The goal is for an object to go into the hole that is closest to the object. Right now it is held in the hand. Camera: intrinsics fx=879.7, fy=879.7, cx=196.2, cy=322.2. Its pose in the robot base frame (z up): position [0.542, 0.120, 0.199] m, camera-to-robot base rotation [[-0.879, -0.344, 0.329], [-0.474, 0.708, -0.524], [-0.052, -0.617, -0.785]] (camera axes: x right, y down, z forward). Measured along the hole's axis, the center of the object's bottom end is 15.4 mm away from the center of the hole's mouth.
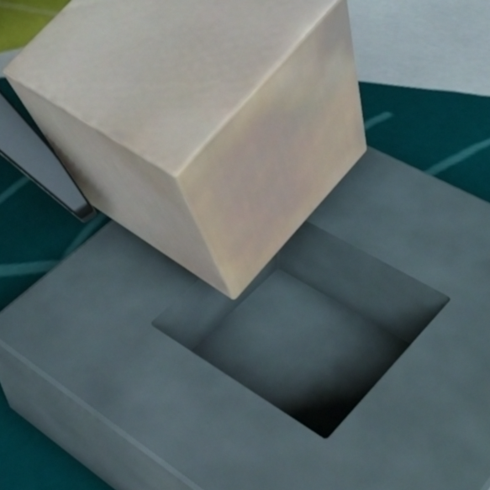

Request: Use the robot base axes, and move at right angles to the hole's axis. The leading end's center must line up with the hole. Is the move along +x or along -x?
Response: -x
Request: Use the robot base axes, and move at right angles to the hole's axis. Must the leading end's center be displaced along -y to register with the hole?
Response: no
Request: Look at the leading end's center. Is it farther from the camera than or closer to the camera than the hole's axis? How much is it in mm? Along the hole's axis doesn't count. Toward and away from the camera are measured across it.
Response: farther, 29.1 mm
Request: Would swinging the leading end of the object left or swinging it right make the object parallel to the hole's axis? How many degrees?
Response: left, 11°
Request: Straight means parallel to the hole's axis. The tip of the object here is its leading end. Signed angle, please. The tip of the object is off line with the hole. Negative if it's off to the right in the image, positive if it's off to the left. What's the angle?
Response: -11°
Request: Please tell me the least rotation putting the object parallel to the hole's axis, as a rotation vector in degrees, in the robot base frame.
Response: [16, -5, 0]
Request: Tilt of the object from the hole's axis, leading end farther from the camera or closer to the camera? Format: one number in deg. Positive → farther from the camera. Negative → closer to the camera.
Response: +13
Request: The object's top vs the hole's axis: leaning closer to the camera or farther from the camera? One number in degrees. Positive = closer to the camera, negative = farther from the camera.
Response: +13
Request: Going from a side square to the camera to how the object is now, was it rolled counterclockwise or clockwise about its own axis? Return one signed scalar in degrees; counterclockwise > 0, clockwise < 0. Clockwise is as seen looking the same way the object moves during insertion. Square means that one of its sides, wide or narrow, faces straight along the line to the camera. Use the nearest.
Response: +32
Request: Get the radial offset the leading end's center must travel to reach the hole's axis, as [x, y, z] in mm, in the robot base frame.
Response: [-29.3, 18.3, 0.0]
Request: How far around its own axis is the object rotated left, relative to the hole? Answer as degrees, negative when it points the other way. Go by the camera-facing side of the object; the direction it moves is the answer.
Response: +3
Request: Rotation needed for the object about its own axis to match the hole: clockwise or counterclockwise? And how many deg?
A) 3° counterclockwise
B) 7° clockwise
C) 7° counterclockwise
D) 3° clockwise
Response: A
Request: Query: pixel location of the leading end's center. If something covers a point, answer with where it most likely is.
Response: (223,177)
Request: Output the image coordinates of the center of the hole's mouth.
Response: (300,311)
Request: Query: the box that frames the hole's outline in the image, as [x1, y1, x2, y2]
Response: [149, 205, 451, 441]
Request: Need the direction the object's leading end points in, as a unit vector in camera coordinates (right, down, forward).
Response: [0.25, 0.42, 0.87]
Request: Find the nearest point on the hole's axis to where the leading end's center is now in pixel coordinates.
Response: (303,267)
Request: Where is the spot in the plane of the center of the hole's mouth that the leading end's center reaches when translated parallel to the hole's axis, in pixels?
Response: (225,222)
